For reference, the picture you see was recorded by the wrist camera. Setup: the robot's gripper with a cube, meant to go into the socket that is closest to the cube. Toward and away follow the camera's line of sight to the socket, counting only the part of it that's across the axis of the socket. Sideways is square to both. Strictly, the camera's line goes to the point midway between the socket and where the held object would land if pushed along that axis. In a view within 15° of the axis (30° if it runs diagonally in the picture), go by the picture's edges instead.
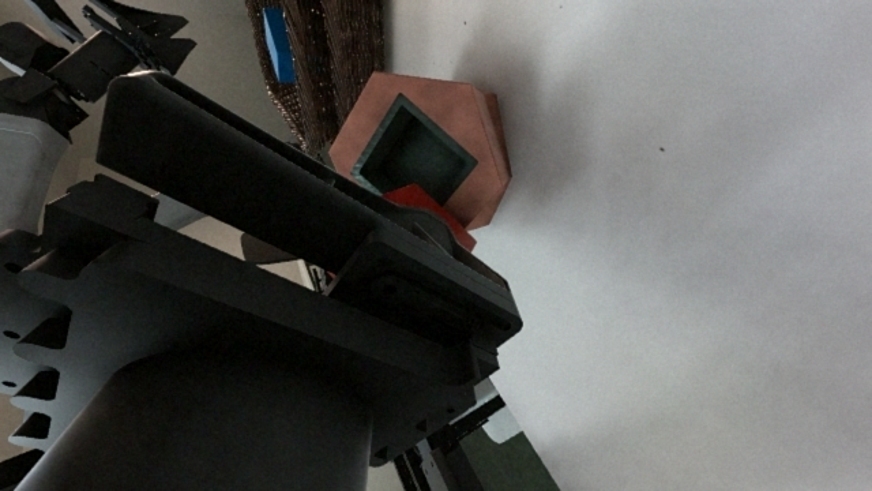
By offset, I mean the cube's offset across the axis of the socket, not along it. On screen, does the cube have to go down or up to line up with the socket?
Up

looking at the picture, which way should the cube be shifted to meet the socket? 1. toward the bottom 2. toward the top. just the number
2
